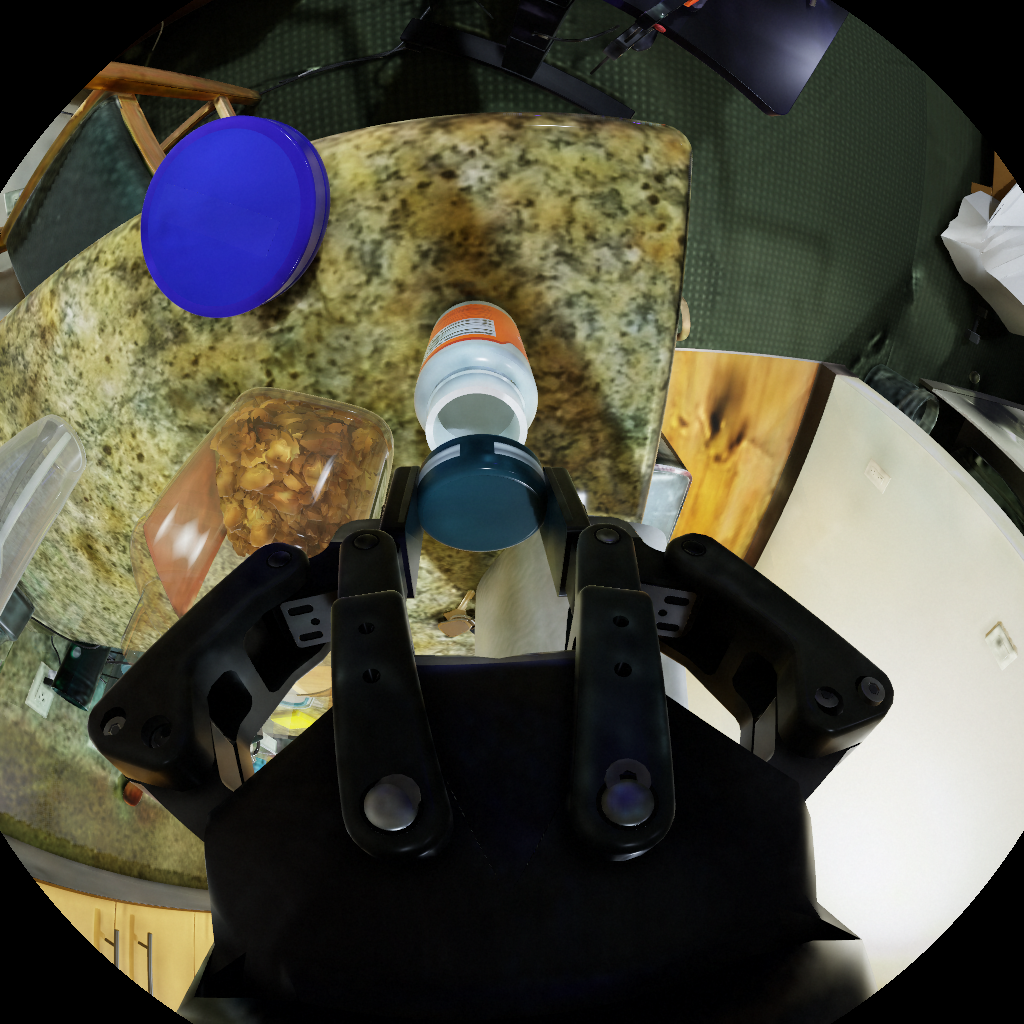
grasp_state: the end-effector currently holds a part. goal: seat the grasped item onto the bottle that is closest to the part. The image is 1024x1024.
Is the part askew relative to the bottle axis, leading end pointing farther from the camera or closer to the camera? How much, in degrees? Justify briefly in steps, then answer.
Leading end at (481, 481)
10 mm back along its center line: (481, 506)
If it were straight, that would be at (481, 502)
The difference has a component of 4.2 px farther from the camera
At about 2.61 px/mm, that's 4.2 / 2.61 = 1.6 mm
Its tail end leans asin(1.6 / 10) = 9° that way, so its leading end points closer to the camera
So: Closer, 9°

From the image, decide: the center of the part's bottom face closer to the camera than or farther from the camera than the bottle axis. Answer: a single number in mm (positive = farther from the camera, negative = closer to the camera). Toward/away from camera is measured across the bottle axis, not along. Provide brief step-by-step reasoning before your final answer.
Leading end at (481, 481), bottle at (476, 432)
Gap along the axis ≈ 25.5 mm
Pushed straight on, it lands at (479, 438)
Its miss has a component of 5.6 px farther from the camera
Scale that way ≈ 2.4 px/mm
Offset = 5.6 / 2.4 = 2.3 mm
So: 2.3
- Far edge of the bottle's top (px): (477, 474)
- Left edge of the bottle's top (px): (425, 434)
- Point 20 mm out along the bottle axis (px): (477, 464)
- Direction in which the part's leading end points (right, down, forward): [-0.07, -0.78, 0.63]
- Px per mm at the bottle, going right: 2.8
